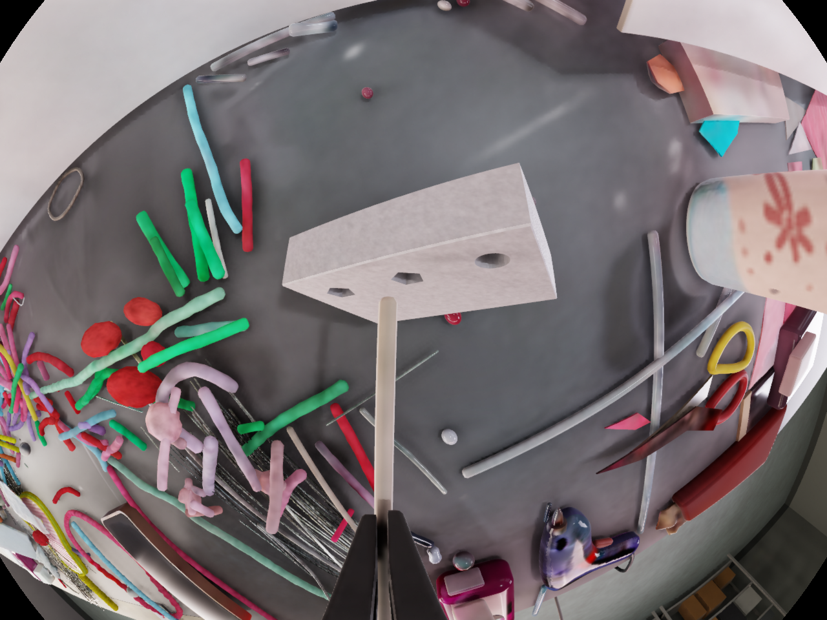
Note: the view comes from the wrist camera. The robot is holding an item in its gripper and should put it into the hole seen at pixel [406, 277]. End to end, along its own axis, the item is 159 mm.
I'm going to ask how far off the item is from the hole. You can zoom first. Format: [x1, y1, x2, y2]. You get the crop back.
[280, 160, 500, 380]
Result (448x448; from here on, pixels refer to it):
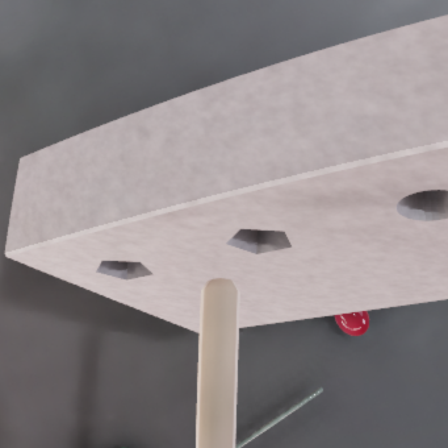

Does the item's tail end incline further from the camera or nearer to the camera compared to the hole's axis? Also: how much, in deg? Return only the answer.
9° further

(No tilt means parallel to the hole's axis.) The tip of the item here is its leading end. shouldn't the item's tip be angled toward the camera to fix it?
no

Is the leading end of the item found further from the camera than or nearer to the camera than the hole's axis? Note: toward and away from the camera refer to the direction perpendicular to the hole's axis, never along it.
nearer

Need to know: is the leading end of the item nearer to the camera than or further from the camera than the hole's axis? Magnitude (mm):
9.3 mm nearer

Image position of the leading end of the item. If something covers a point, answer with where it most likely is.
(220, 277)

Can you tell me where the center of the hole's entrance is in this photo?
(258, 240)

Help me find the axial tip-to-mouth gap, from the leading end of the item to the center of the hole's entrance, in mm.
8.7

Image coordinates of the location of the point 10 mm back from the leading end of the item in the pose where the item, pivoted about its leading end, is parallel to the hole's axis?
(217, 361)

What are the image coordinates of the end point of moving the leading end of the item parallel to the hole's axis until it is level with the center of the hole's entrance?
(222, 210)

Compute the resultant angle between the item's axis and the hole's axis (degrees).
9
